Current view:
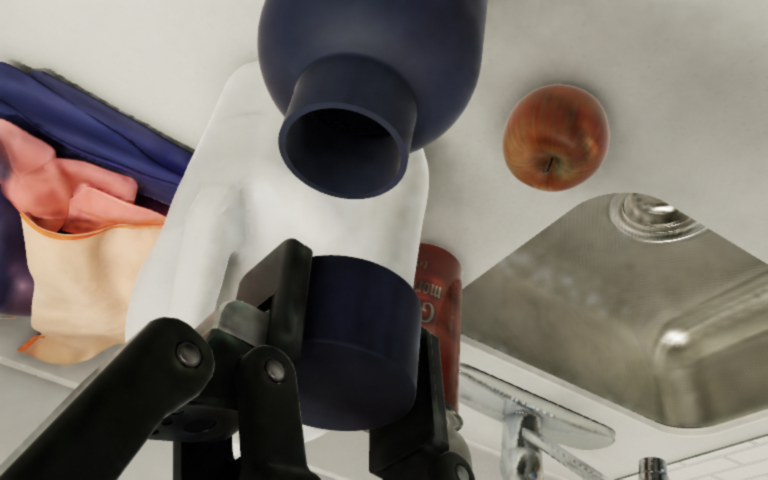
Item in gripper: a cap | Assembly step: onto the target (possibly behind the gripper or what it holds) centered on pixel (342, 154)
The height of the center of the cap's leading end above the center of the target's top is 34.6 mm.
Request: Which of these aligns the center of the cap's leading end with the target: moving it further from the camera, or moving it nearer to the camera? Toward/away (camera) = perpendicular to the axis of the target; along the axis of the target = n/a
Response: Nearer

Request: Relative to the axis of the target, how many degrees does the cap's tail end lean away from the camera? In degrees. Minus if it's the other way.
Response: -5

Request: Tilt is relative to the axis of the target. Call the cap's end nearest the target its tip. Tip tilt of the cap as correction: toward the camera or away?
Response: As correction, the tip should be tilted 5° toward the camera.

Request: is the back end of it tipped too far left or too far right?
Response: right

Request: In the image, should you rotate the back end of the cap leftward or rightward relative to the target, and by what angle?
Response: Leftward, 2°
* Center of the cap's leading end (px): (343, 305)
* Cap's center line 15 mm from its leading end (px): (335, 352)
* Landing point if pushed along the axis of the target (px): (365, 211)
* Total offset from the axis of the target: 23.4 mm
